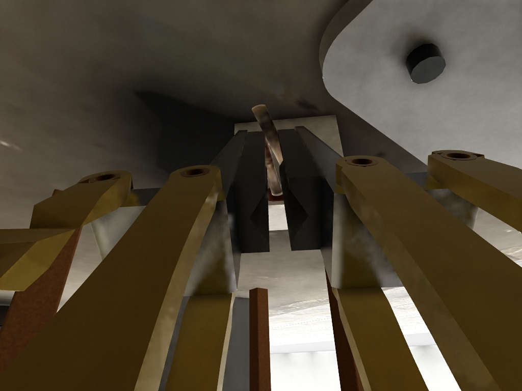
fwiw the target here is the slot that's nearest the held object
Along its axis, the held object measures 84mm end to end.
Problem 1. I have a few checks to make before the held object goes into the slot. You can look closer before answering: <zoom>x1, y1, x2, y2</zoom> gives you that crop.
<zoom>220, 80, 360, 220</zoom>
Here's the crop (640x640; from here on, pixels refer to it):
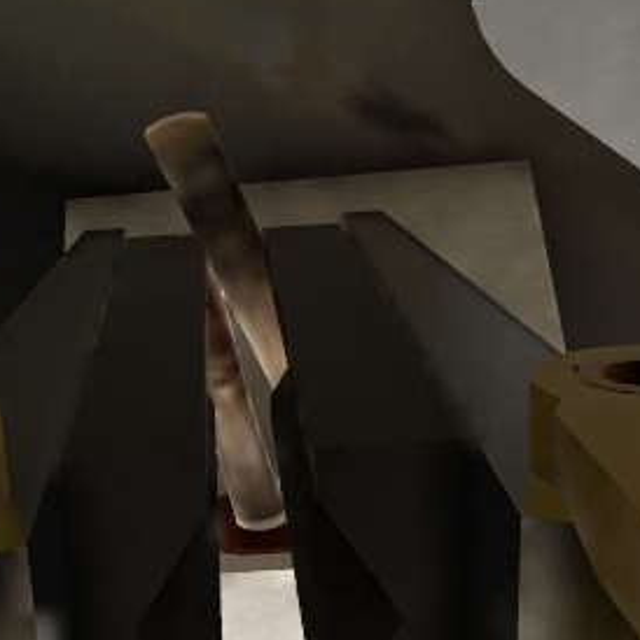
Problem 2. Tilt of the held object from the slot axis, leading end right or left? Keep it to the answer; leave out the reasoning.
right
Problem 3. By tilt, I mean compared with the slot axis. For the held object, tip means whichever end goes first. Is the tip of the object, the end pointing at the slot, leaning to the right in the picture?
Yes
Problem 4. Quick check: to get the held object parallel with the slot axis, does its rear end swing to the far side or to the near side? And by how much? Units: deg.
far side, 6°
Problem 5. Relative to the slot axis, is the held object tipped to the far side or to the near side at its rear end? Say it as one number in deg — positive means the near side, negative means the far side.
6
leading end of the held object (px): x=315, y=514
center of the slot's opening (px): x=316, y=515
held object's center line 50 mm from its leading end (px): x=240, y=333
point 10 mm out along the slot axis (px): x=315, y=478
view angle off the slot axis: 30°
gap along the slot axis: 0.6 mm
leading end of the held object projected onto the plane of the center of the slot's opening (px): x=315, y=516
